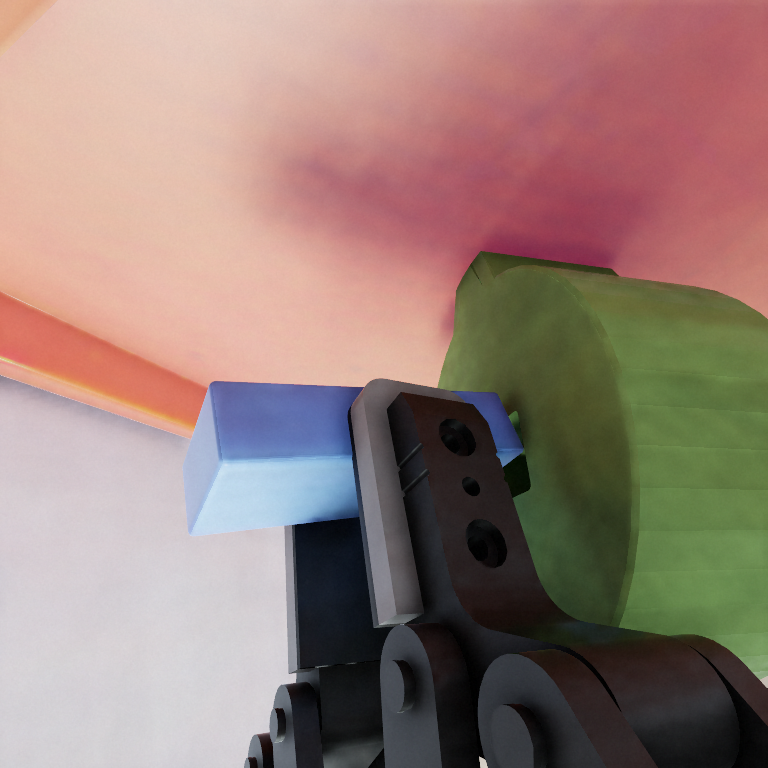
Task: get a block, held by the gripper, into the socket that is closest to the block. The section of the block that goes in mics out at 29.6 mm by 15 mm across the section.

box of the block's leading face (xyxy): [431, 389, 528, 508]
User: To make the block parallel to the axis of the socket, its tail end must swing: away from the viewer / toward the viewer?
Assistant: away
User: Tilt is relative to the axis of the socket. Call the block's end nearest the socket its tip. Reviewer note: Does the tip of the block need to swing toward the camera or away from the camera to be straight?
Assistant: The tip needs to swing 18° toward the camera.
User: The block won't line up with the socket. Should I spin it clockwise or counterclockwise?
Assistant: Spin it 11° clockwise.
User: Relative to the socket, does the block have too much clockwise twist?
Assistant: No.
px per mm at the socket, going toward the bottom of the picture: 4.4
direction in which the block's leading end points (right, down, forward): [0.86, 0.04, 0.52]
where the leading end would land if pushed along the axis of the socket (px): (492, 452)
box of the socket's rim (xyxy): [462, 408, 531, 518]
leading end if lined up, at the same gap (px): (473, 467)
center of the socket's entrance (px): (491, 468)
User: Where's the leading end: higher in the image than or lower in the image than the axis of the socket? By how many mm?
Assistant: 3.5 mm higher
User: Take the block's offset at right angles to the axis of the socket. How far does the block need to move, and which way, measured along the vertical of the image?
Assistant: 3.5 mm toward the bottom
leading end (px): (474, 452)
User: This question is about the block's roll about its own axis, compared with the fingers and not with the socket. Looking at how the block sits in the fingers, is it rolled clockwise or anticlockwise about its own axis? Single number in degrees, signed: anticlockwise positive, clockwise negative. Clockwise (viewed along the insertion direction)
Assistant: 0
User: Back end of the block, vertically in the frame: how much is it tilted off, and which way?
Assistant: 4°, down
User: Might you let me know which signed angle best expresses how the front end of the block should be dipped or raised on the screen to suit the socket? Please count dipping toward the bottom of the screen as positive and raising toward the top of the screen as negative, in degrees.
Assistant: +4°
